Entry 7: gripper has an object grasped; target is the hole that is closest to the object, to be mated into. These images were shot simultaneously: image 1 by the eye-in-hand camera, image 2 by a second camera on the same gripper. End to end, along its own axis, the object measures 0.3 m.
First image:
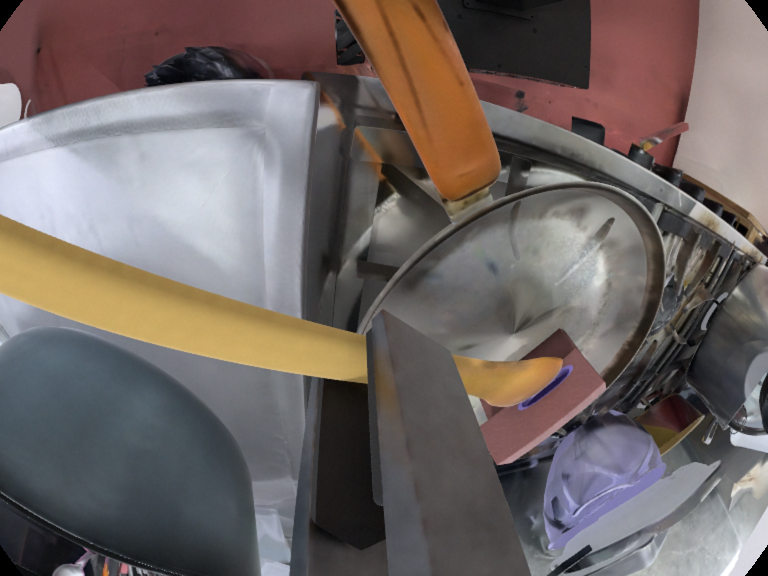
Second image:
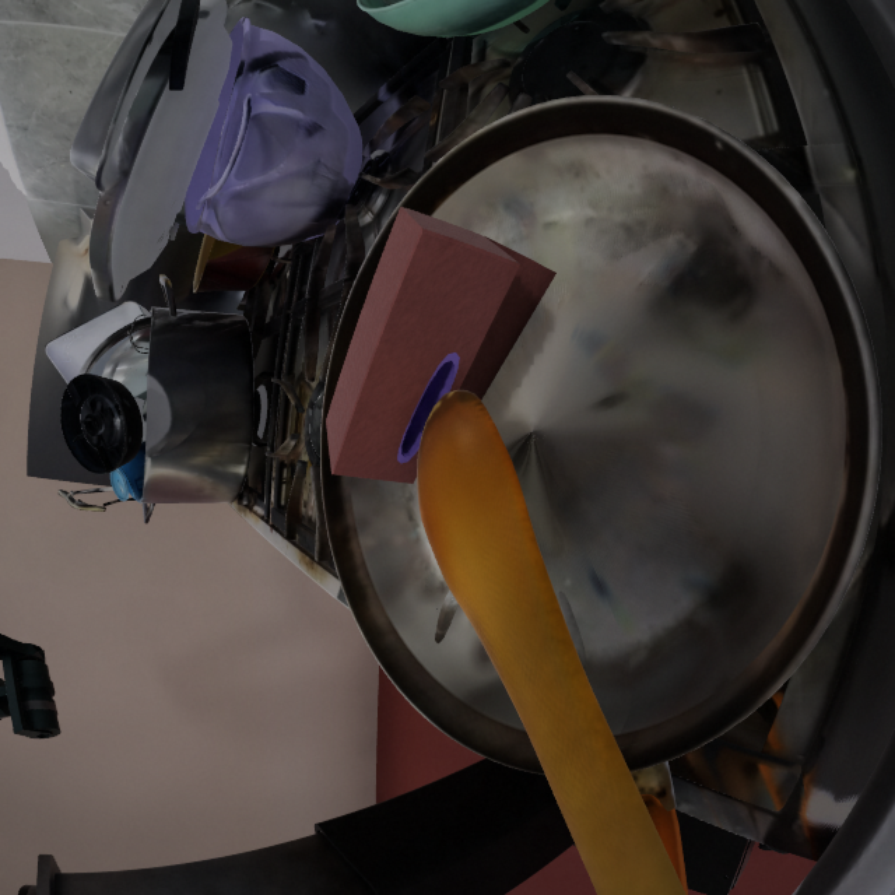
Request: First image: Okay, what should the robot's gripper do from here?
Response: Tilt the object's rear end 4° to the right and 7° toward the top of the picture, pivoting on its leading end. Shift the object 2 mm toward the bottom of the picture. Then slide it straight in.
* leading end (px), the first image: (545, 384)
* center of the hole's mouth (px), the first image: (545, 388)
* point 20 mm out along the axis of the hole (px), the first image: (539, 383)
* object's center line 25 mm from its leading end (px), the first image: (535, 383)
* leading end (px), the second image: (429, 421)
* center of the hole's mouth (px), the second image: (426, 412)
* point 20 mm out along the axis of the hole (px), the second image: (441, 449)
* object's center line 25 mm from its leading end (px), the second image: (447, 462)
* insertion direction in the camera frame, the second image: [-0.26, -0.64, 0.72]
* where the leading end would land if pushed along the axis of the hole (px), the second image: (427, 415)
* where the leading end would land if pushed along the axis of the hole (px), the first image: (546, 385)
